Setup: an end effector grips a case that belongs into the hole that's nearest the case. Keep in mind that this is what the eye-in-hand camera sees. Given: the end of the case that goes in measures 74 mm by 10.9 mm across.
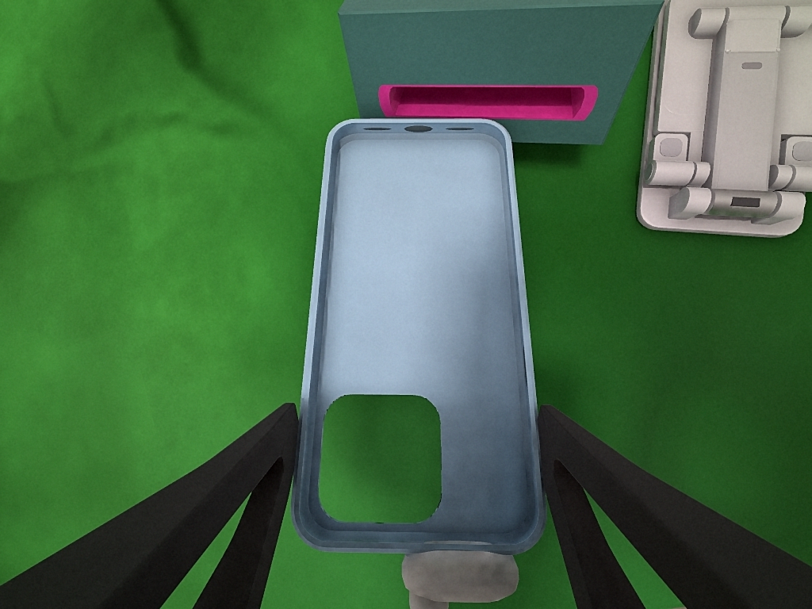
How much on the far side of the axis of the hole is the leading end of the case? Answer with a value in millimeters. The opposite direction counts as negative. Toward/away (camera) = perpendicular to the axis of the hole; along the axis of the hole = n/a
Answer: 10.5
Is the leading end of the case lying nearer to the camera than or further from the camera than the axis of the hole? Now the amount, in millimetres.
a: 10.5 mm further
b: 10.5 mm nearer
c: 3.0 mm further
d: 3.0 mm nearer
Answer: a
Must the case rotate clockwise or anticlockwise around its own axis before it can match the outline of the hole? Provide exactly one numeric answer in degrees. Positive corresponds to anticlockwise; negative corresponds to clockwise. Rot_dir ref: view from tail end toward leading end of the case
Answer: 6.0
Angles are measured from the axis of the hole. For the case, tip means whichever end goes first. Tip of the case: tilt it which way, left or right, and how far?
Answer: 10.9° to the right
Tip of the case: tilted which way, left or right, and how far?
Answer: 10.9° to the left
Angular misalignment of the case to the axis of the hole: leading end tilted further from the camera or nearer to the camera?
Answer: nearer
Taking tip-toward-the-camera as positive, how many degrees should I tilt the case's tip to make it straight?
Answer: -11.2 degrees
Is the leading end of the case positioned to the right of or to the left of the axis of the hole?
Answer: left
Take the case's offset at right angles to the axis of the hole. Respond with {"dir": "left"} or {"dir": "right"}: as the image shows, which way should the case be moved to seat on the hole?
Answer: {"dir": "right"}
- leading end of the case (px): (418, 125)
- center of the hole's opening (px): (481, 102)
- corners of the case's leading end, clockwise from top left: (343, 116), (493, 115), (488, 134), (347, 134)
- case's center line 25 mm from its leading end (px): (418, 176)
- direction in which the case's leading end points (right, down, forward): [0.01, -0.95, 0.30]
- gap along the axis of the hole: 6.9 mm
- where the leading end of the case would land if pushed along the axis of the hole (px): (420, 115)
